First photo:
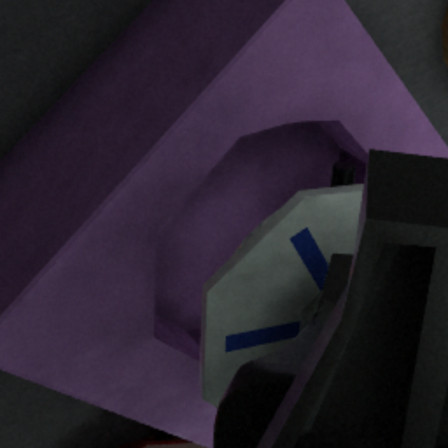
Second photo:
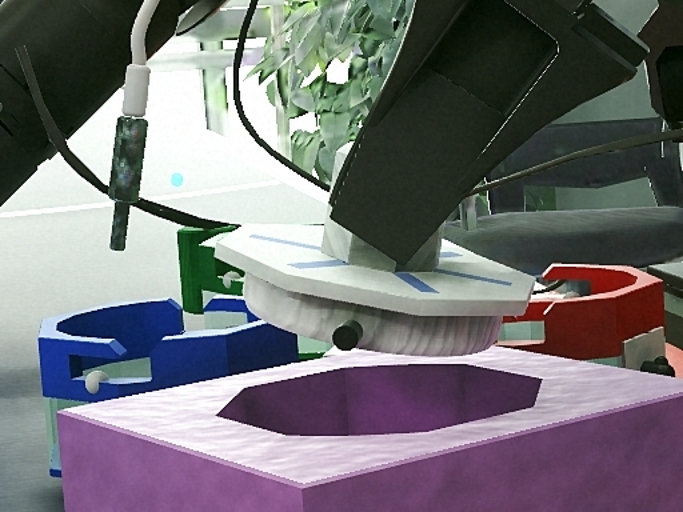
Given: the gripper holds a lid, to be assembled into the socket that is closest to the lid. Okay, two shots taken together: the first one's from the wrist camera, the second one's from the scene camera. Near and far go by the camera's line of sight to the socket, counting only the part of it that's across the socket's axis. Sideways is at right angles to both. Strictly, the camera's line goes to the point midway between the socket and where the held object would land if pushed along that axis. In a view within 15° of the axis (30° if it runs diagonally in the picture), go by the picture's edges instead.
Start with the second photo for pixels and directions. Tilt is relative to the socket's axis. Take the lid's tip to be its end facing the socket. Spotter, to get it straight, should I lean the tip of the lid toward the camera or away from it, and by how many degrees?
Toward the camera, 3°

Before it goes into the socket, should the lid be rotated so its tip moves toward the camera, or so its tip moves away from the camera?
It should be rotated so its tip moves toward the camera.

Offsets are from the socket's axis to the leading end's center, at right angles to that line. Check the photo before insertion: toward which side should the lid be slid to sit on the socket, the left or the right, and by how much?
The right, 1.9 mm

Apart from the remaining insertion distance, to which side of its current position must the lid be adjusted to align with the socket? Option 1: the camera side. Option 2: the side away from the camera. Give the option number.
1

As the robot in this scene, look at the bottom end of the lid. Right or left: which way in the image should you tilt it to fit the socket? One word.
right
